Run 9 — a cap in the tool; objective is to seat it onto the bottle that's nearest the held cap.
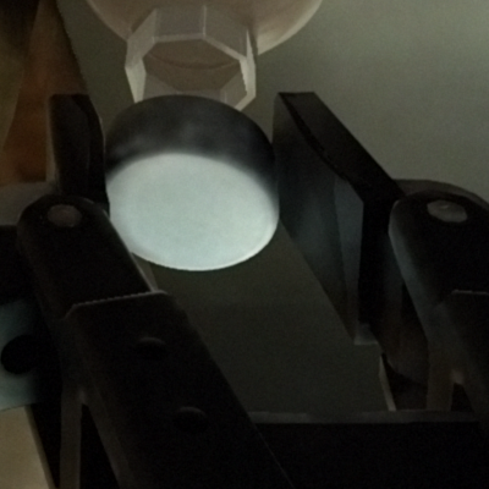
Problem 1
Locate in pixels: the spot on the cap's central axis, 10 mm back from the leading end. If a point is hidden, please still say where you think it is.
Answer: (184, 200)

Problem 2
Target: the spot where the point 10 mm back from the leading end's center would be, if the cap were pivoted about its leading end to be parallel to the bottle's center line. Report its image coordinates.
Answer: (183, 200)

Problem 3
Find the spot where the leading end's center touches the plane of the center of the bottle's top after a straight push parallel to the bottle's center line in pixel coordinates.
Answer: (188, 89)

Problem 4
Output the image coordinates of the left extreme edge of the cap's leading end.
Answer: (100, 147)

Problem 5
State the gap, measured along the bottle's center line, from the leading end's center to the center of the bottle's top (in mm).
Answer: 17.6 mm

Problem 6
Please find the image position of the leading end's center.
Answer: (185, 156)

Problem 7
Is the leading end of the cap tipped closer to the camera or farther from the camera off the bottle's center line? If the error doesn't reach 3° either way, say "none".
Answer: none

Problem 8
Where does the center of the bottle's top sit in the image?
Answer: (189, 82)

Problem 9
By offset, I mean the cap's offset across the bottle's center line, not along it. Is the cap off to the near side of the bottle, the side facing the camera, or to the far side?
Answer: far

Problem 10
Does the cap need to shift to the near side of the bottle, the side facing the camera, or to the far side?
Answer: near

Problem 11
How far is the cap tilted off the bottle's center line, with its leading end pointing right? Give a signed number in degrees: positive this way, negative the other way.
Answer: -1

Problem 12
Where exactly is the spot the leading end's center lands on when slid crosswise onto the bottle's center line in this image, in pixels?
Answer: (186, 149)
